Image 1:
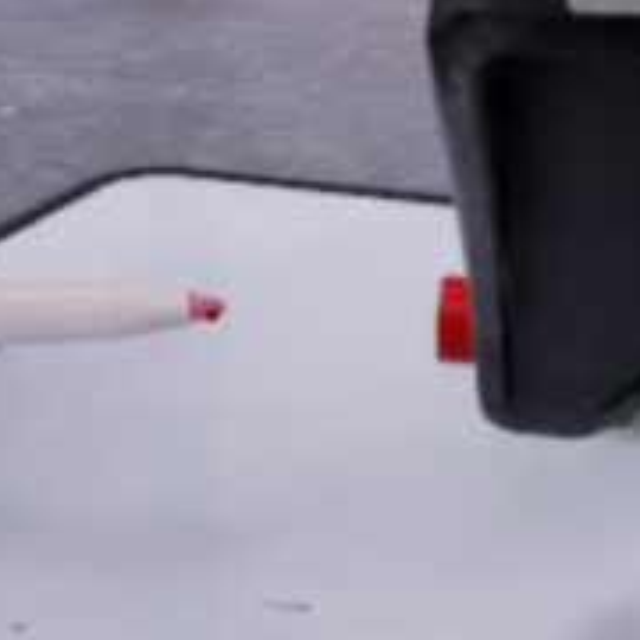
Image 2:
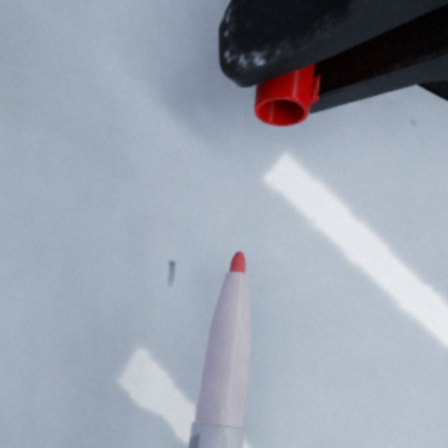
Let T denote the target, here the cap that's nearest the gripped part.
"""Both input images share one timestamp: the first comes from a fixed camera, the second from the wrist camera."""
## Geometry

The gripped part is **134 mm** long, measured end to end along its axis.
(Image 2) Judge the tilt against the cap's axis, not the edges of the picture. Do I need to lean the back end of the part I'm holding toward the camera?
Yes.

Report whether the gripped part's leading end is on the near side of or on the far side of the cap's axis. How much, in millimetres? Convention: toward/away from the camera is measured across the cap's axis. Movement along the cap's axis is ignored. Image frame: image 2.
0.0 mm

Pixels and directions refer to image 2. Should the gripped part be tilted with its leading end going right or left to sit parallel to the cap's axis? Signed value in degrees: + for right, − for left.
-1
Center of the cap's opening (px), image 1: x=441, y=318
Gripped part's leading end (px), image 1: x=225, y=307
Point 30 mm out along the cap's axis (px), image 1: x=197, y=306
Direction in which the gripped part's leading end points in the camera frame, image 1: [0.99, -0.03, -0.15]
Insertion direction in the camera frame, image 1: [0.99, 0.04, -0.14]
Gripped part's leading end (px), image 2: x=239, y=251
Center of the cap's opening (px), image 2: x=281, y=112
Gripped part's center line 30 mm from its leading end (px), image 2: x=220, y=410
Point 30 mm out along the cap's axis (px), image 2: x=265, y=265
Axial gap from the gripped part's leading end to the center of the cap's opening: 27.8 mm
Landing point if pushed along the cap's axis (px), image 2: x=255, y=111
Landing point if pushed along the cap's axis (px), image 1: x=445, y=319
